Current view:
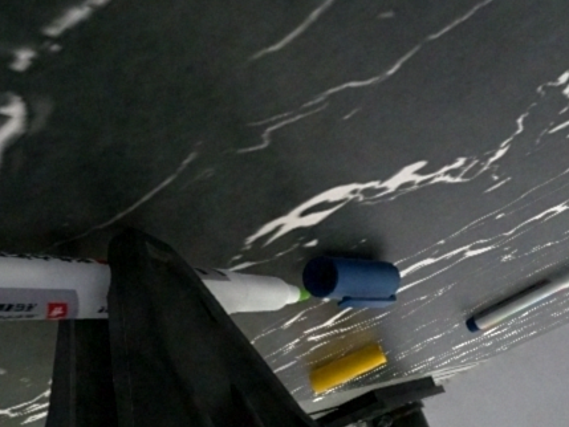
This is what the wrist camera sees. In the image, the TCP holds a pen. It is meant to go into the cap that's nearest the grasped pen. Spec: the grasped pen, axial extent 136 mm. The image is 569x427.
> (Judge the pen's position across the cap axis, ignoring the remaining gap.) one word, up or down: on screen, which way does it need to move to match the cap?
up

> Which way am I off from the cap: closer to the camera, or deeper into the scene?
Deeper into the scene.

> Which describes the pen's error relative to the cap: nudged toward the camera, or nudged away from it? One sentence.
It's nudged away from the camera.
